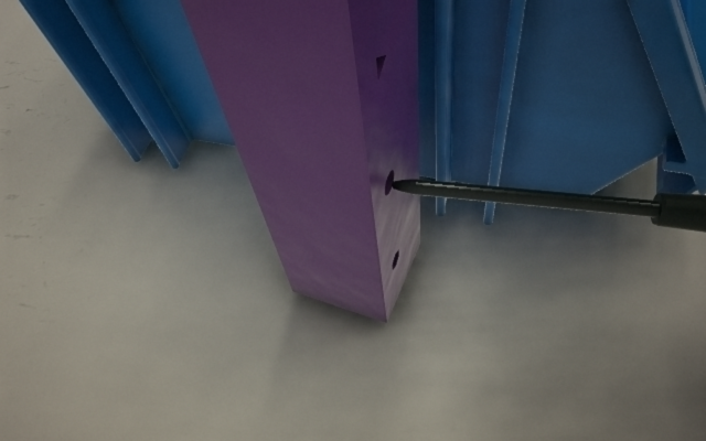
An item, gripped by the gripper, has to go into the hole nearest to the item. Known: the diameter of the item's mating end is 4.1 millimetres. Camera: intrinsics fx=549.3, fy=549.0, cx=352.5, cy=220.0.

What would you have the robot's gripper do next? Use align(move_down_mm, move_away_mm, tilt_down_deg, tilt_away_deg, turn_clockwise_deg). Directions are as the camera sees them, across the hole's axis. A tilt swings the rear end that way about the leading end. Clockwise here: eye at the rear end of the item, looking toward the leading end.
align(-0.4, -0.1, 9, -8, 0)
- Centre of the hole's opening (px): x=389, y=182
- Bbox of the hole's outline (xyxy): [384, 169, 394, 195]
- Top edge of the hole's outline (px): x=392, y=169
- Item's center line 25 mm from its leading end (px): x=489, y=193
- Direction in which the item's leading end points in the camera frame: [-0.98, -0.10, 0.18]

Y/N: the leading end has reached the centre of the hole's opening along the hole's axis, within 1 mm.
Yes
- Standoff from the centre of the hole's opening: 1 mm
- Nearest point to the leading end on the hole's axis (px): x=392, y=183
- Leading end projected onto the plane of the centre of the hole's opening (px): x=389, y=184
